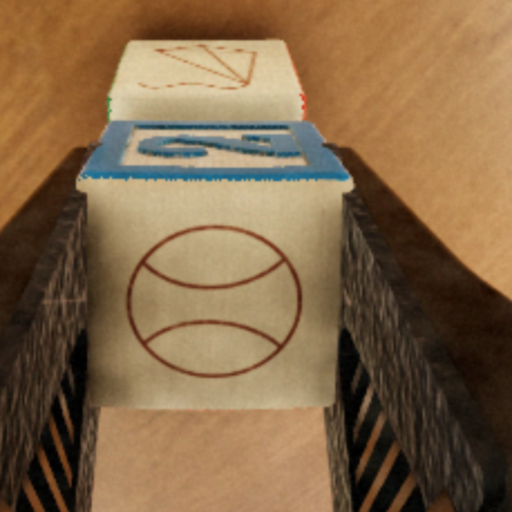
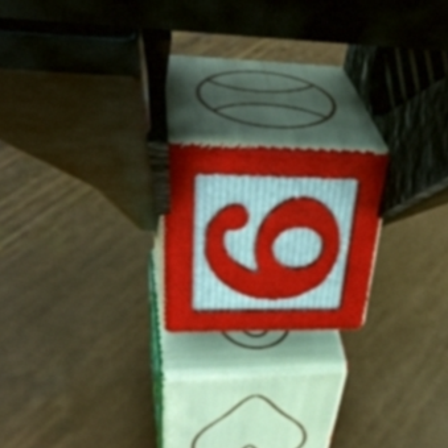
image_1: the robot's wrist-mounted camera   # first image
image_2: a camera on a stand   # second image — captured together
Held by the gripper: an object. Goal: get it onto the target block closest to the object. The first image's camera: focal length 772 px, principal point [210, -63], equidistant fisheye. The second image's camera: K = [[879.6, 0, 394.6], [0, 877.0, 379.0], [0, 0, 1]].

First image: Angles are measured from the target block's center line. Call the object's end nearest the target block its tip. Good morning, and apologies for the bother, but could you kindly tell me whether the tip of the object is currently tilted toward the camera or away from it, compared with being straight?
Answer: Away
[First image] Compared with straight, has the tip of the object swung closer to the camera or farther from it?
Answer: farther
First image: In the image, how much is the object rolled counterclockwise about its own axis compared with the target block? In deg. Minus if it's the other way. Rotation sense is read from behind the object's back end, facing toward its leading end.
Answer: -1
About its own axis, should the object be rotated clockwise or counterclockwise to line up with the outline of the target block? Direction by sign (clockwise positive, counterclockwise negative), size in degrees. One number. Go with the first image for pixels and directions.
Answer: -1
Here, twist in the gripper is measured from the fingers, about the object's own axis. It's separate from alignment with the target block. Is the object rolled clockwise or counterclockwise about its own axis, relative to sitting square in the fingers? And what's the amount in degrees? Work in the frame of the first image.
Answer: 0°
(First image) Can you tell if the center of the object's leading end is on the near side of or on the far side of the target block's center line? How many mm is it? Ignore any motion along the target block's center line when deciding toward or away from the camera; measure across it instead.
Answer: far side, 1.7 mm
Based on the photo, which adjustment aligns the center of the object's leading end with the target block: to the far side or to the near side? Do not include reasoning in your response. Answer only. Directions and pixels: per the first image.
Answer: near side
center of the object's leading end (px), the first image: [210, 217]
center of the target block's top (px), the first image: [206, 185]
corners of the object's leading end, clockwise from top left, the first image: [106, 117], [315, 118], [307, 306], [109, 306]
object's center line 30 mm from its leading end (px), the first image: [214, 304]
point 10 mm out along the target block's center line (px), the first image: [207, 216]
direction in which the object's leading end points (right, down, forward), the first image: [-0.02, 0.03, 1.00]
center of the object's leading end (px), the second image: [253, 278]
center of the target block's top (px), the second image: [246, 303]
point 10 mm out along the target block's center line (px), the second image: [251, 259]
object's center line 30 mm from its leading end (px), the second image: [266, 99]
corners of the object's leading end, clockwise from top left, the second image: [152, 228], [328, 231], [364, 334], [161, 337]
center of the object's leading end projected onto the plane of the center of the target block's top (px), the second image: [250, 310]
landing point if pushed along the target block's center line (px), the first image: [209, 194]
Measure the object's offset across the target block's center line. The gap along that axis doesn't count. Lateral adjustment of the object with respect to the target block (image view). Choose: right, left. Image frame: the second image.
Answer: Left
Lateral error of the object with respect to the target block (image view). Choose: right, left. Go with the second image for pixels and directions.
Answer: Right
